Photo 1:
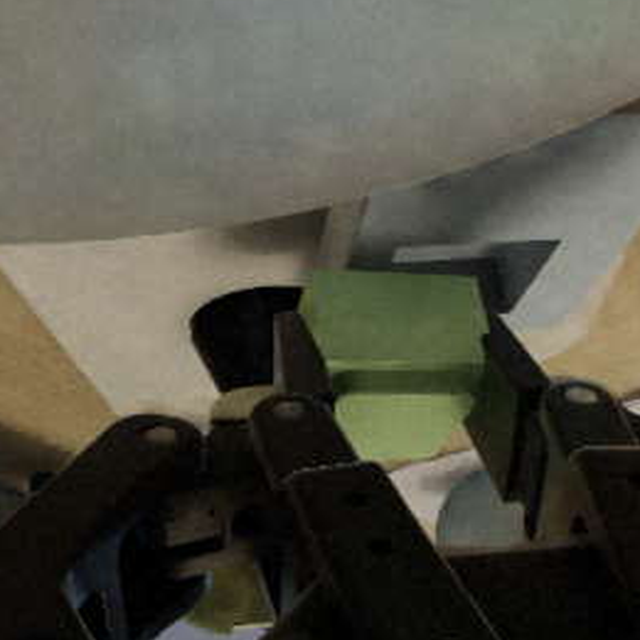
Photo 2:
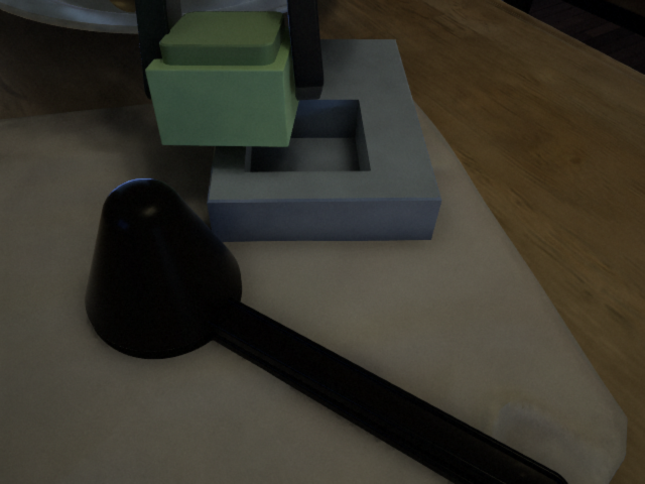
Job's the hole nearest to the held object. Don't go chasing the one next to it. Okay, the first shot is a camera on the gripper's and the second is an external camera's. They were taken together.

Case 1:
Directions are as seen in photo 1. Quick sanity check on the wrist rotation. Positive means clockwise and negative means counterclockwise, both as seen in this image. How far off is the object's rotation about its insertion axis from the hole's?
7°

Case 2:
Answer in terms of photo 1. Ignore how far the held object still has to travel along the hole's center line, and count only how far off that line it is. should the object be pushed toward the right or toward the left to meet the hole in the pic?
toward the right

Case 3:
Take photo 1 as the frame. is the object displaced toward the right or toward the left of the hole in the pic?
toward the left

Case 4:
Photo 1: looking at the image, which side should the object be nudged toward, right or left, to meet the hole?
right

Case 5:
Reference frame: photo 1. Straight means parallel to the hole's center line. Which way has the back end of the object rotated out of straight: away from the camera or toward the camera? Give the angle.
Toward the camera, 10°

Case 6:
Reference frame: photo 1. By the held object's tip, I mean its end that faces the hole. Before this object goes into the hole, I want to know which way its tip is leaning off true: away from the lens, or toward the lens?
Away from the lens

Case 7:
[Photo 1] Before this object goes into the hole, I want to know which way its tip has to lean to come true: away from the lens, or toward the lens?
Toward the lens

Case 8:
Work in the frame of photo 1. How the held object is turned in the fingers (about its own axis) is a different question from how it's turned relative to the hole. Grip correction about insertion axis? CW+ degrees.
-8°

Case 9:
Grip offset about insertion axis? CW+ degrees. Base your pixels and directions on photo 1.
+8°
